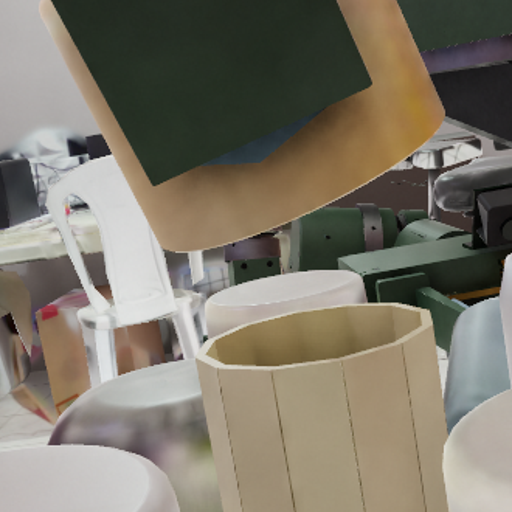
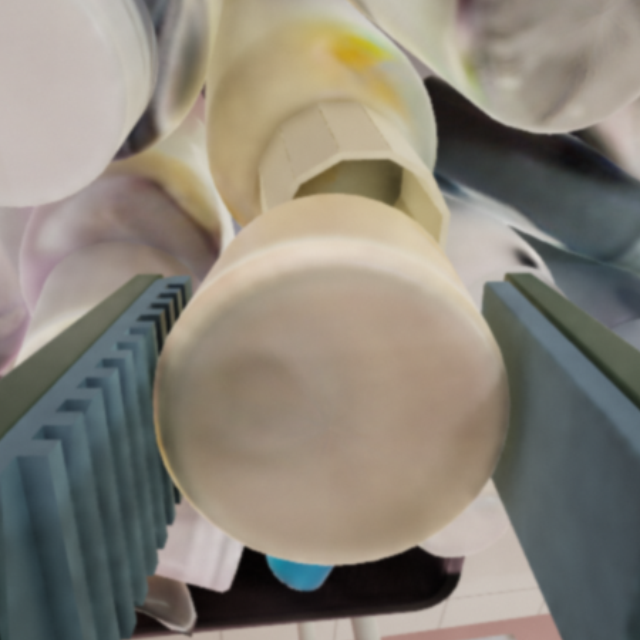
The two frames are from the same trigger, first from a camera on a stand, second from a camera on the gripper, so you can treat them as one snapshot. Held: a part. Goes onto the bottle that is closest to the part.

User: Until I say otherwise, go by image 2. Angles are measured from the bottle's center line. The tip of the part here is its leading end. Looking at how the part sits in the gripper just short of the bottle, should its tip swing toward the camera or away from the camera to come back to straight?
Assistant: Its tip should swing 17° toward the camera.
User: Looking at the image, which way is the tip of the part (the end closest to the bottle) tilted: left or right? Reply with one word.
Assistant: right
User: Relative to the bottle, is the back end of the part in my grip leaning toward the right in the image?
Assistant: No
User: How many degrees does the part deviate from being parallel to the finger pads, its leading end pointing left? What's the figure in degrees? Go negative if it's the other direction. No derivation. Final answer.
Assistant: 0
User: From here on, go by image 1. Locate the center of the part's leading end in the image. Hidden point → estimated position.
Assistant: [301, 177]
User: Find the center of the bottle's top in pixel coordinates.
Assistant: [315, 332]
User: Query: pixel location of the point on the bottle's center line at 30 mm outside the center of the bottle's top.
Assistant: [280, 119]
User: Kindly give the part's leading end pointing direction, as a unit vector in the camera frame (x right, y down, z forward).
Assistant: [0.41, 0.86, 0.30]
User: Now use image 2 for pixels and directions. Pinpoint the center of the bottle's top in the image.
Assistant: [360, 240]
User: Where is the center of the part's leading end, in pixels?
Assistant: [333, 323]
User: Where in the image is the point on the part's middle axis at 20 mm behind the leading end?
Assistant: [335, 378]
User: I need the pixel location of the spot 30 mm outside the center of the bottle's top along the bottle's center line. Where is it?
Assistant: [401, 336]
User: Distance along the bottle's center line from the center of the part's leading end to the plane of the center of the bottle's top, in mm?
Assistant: 22 mm
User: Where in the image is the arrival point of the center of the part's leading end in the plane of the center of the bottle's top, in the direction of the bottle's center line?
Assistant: [314, 253]
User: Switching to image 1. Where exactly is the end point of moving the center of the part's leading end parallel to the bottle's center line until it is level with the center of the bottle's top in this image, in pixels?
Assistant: [328, 346]
